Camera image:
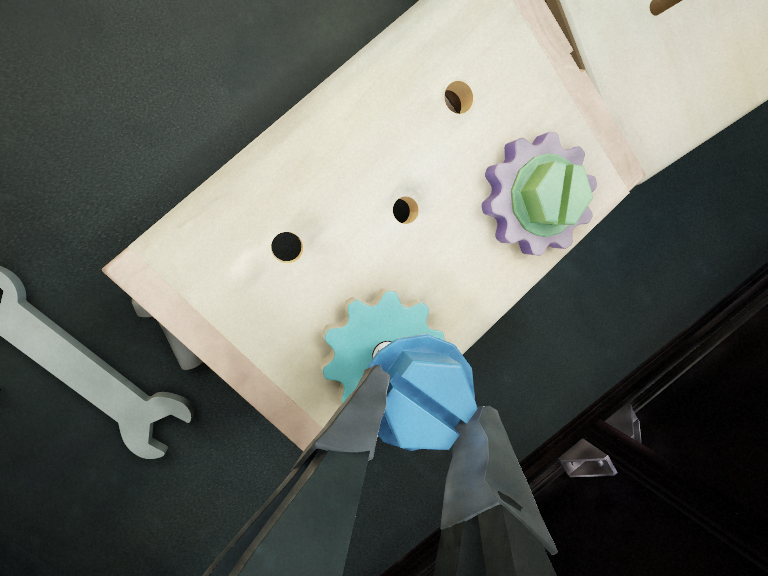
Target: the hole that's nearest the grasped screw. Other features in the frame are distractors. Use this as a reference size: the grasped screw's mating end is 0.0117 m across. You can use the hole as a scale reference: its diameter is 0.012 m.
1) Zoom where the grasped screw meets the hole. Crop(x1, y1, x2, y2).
crop(340, 320, 440, 420)
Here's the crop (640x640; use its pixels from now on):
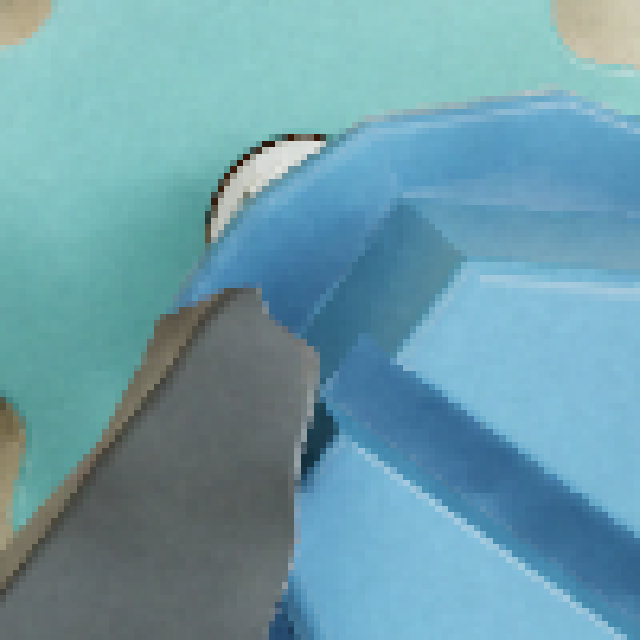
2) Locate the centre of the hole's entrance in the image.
(296, 224)
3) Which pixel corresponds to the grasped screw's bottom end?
(295, 218)
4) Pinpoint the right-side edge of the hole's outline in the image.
(386, 217)
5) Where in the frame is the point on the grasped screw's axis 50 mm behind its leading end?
(526, 475)
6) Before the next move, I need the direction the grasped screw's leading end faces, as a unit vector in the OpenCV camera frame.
[-0.20, -0.07, 0.98]
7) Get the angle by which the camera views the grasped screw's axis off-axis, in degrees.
18°
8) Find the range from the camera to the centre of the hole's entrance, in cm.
17.3 cm
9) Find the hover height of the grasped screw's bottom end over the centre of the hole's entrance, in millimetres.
3.3 mm
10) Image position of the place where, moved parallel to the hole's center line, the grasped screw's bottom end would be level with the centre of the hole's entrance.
(282, 203)
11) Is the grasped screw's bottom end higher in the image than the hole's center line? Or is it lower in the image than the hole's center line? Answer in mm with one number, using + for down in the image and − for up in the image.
-1.5
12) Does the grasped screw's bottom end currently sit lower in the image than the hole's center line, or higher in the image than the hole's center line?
Higher
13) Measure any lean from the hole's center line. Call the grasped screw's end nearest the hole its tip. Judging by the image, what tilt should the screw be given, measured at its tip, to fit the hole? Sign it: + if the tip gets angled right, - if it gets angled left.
-3°
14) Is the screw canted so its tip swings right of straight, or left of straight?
Right
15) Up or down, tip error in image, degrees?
Down 4°
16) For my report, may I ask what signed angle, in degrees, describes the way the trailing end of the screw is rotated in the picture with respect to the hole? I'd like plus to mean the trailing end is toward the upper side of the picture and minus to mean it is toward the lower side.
+4°
